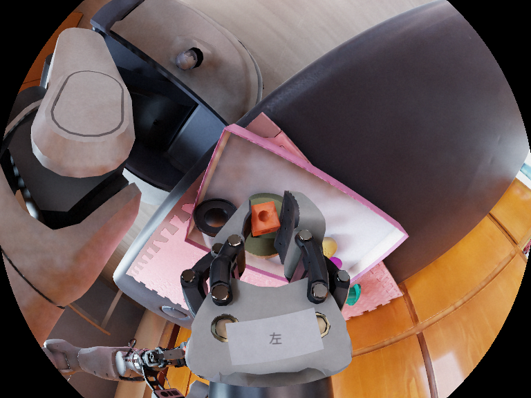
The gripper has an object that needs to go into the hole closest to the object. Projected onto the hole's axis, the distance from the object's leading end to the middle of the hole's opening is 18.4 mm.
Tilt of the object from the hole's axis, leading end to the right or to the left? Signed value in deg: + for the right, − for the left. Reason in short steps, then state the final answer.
Leading end at (262,222)
10 mm back along its center line: (263,219)
If it were straight, that would be at (261,219)
The difference has a component of 1.3 px to the right
At about 1.3 px/mm, that's 1.3 / 1.3 = 1.0 mm
Its back end leans asin(1.0 / 10) = 6° that way, so its leading end points to the left
So: -6
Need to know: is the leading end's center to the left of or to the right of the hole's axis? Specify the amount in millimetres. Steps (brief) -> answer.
Leading end at (262,222), hole at (264,225)
Gap along the axis ≈ 18.4 mm
Pushed straight in, it lands at (262,227)
Its miss has a component of 1.7 px to the left
Scale that way ≈ 1.09 px/mm
Offset = 1.7 / 1.09 = 1.6 mm
So: Left, 1.6 mm
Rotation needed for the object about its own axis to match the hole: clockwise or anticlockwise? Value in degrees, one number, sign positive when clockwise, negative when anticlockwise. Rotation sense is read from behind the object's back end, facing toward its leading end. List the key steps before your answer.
Across its leading end, its midline runs from (250,225) to (273,219)
Matched to the hole, that would run from (250,221) to (273,223)
So it's rolled about 17° anticlockwise
So: 17
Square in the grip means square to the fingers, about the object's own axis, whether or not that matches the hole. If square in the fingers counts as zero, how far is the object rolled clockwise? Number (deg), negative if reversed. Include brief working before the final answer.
Across its leading end, its midline runs from (250,225) to (273,219)
Square in the fingers, that would run from (250,222) to (273,222)
So it's rolled about 15° anticlockwise
So: -15
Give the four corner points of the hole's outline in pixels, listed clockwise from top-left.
(252,212), (277,213), (276,238), (250,237)
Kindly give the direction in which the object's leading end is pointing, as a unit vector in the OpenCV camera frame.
[-0.10, 0.35, 0.93]
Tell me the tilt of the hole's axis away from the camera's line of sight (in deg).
14°
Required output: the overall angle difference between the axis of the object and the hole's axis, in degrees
6°
